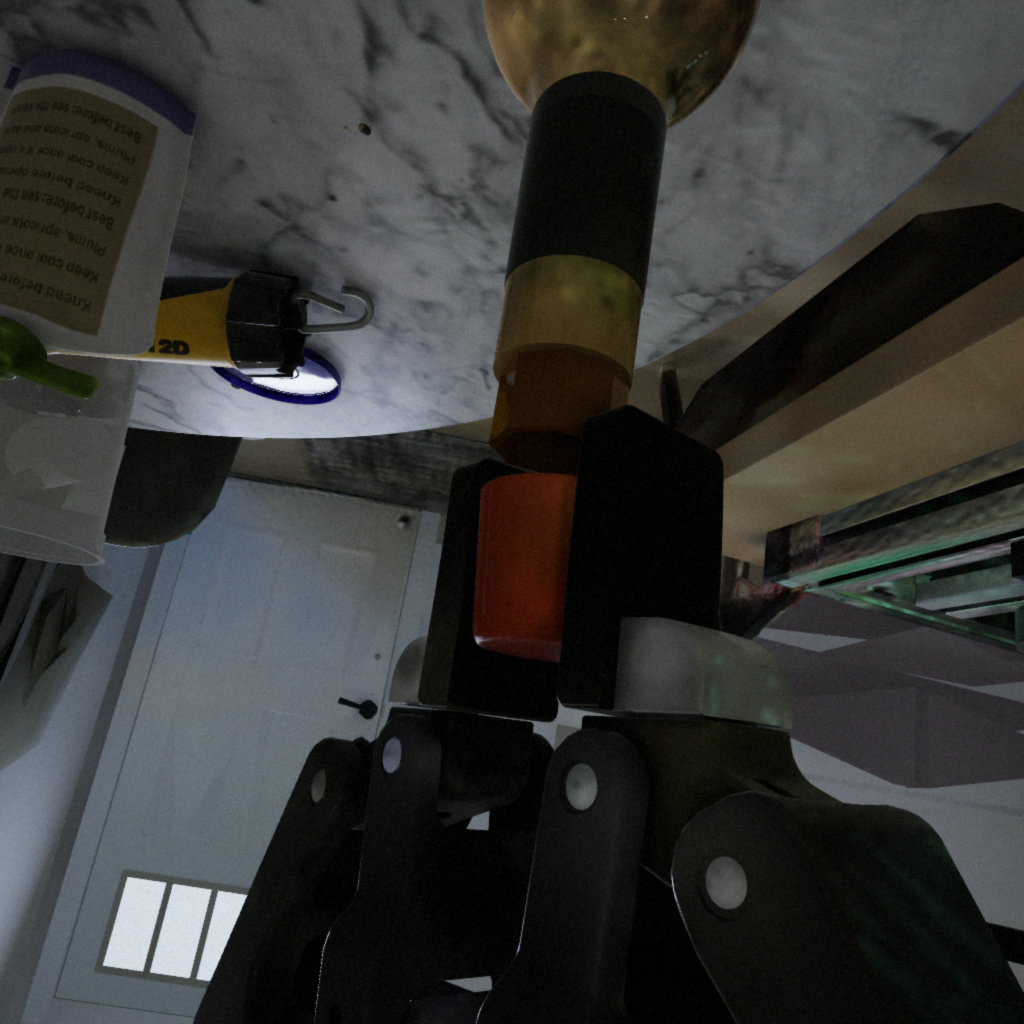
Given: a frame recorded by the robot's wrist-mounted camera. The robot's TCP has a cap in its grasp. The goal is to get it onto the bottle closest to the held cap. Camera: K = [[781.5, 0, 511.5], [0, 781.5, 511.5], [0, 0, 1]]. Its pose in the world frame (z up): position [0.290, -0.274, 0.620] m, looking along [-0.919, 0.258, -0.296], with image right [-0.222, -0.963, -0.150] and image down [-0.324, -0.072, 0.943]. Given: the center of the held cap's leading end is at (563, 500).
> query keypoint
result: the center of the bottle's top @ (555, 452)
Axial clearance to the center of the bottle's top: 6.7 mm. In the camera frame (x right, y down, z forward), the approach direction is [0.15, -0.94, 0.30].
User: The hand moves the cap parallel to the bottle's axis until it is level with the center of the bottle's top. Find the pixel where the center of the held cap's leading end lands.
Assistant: (569, 457)

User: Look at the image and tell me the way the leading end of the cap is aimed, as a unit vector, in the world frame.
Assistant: [0.02, 0.02, -1.00]

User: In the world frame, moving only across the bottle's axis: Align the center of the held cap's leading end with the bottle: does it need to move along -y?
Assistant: No

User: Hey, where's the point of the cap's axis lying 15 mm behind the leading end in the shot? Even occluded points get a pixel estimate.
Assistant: (551, 605)

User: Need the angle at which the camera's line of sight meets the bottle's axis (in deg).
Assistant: 68

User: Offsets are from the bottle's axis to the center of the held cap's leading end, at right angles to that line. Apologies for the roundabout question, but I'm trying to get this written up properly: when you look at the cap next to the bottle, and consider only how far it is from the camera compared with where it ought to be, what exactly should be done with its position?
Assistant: Move it closer to the camera

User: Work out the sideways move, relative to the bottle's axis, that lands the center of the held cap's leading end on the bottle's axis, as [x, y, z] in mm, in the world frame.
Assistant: [1.3, 1.9, 0.0]

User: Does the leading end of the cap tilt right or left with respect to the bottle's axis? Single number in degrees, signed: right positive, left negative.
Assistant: -1

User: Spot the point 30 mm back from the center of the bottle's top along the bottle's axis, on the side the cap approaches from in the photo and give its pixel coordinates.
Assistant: (524, 662)
